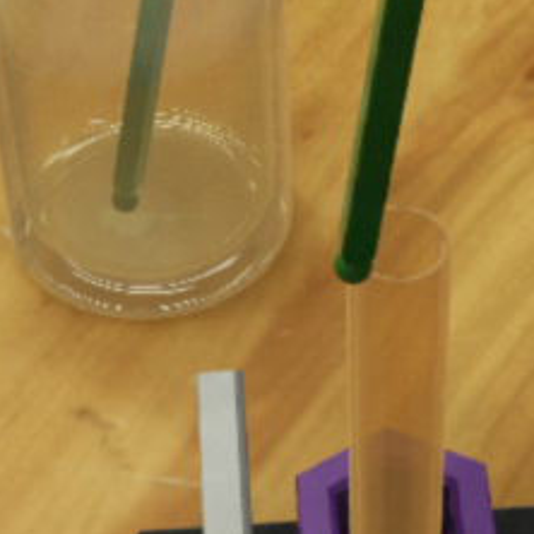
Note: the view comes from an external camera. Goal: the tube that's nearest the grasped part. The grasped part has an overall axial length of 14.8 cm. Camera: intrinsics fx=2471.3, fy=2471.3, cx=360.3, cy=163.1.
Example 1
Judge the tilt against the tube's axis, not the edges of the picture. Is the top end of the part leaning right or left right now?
Right
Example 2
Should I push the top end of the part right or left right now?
Left
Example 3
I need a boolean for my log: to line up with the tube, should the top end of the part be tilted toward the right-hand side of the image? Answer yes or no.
no
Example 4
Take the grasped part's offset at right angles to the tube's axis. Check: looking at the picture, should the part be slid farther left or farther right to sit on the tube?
Farther right
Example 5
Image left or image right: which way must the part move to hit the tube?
Image right
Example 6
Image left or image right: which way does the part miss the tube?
Image left
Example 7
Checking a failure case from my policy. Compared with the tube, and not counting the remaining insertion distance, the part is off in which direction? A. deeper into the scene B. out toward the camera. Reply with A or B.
B
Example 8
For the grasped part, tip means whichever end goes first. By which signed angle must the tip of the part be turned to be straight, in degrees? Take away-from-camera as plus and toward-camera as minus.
-4°
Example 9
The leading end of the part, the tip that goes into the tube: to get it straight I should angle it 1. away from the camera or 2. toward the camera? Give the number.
2
